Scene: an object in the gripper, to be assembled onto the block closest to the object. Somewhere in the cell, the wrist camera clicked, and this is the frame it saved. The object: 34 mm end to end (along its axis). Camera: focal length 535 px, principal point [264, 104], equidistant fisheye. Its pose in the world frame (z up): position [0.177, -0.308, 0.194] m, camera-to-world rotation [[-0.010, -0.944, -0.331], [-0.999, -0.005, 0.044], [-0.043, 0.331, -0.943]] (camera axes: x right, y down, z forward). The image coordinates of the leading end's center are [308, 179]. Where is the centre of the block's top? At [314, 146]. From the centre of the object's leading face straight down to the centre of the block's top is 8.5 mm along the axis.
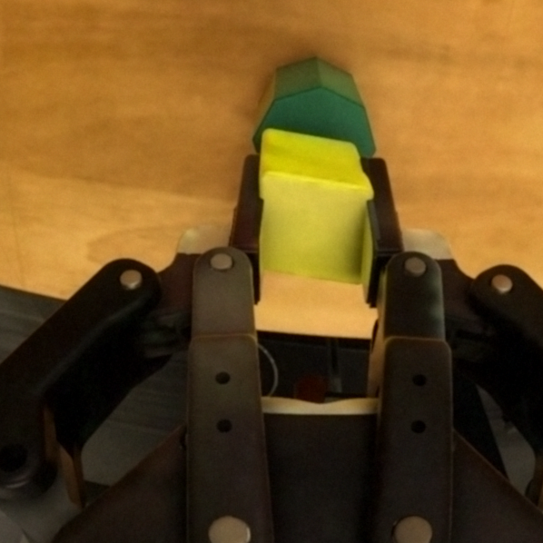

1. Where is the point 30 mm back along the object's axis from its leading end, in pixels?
[314, 225]
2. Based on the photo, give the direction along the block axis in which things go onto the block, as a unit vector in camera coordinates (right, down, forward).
[0.04, -0.33, 0.94]
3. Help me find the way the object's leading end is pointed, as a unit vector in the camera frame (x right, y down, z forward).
[0.03, -0.27, 0.96]
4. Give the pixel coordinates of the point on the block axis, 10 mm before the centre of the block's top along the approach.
[316, 159]
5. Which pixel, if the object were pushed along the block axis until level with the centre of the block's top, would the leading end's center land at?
[307, 167]
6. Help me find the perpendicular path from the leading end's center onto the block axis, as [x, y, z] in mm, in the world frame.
[7.4, -2.1, 0.0]
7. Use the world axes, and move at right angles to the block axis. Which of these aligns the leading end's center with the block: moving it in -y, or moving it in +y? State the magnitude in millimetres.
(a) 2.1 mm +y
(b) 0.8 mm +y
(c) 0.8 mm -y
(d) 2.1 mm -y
d
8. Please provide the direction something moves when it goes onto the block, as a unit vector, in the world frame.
[0.00, 0.00, -1.00]
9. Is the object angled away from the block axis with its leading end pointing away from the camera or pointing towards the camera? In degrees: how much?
away, 3.8 degrees
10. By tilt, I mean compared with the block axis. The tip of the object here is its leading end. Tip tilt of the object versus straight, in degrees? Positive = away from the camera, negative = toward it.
+3.8°
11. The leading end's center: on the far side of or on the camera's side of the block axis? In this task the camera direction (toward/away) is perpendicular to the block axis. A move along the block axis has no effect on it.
far side
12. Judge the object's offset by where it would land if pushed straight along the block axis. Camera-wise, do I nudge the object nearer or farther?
nearer
